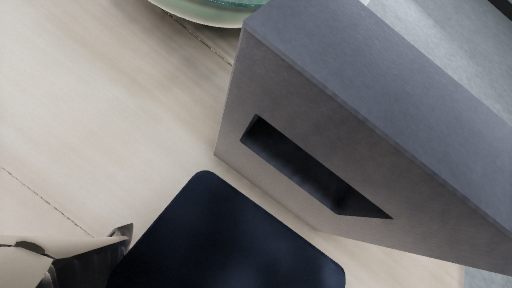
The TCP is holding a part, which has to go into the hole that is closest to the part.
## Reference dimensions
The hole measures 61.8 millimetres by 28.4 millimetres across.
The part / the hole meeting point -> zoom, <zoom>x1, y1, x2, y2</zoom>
<zoom>120, 8, 400, 288</zoom>
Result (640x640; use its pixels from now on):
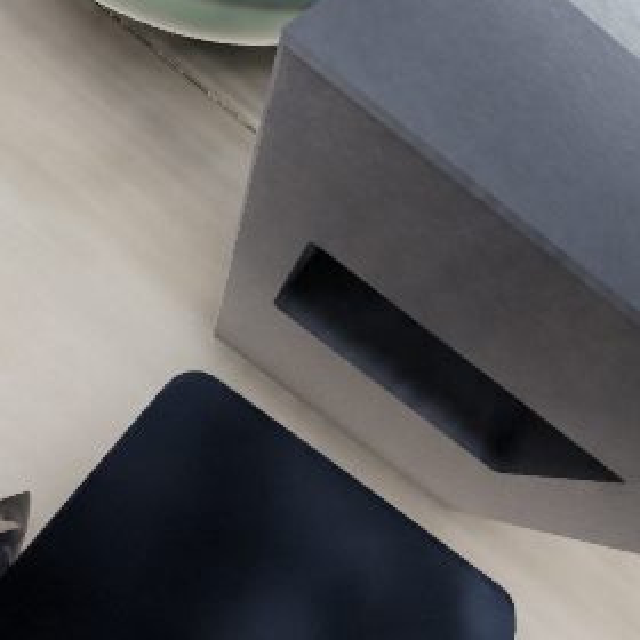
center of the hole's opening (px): [421, 379]
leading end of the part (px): [336, 466]
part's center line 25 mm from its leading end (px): [243, 620]
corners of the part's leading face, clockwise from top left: [194, 361], [524, 600], [421, 528], [196, 366]
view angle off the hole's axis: 65°
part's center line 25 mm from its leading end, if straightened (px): [243, 633]
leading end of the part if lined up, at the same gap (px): [367, 486]
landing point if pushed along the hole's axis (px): [394, 362]

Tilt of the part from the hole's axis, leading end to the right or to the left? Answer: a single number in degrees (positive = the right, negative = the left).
2

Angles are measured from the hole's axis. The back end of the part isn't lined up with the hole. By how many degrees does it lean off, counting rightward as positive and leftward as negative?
-2°

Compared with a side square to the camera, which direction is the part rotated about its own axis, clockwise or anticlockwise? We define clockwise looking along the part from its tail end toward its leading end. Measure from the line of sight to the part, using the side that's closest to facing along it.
clockwise

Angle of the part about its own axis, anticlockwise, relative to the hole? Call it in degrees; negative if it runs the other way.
-4

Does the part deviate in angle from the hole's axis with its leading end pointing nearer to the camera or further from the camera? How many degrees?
nearer, 8°
